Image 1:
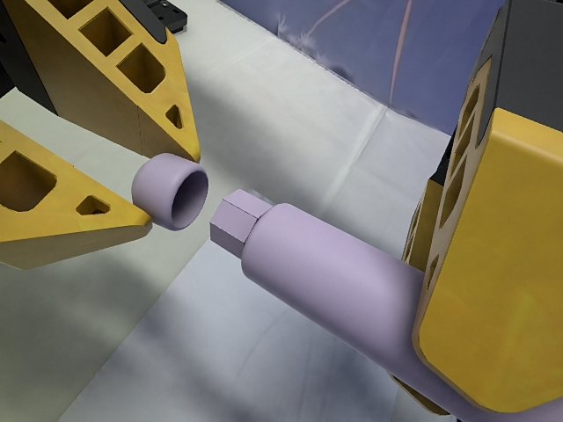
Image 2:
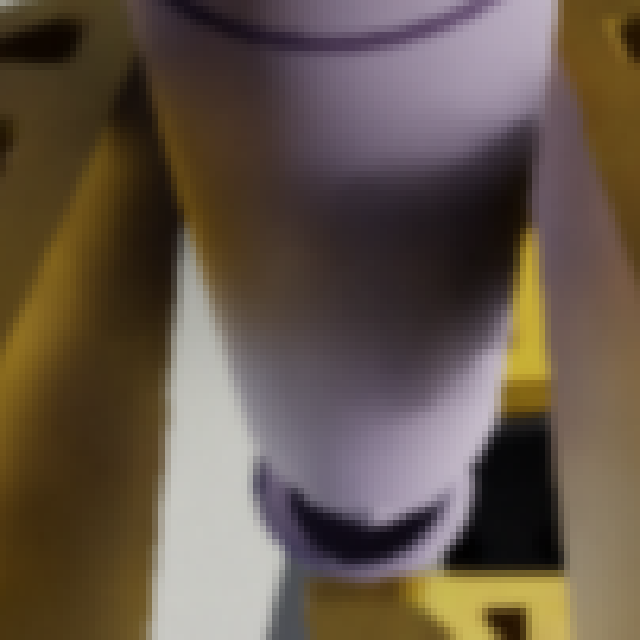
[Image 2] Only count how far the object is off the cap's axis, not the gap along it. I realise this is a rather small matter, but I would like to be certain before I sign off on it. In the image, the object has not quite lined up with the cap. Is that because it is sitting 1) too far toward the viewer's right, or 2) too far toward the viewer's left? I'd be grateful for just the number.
1
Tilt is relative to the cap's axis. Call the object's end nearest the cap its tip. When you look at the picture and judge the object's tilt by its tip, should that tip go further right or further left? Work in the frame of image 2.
The tip should go further right.
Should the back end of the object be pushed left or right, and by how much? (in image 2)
Left, 8°
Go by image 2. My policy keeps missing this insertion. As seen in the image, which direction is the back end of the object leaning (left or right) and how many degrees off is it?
Right, 8 degrees
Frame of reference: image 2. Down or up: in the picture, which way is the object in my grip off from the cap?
up
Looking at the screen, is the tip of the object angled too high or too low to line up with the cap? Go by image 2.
Too low
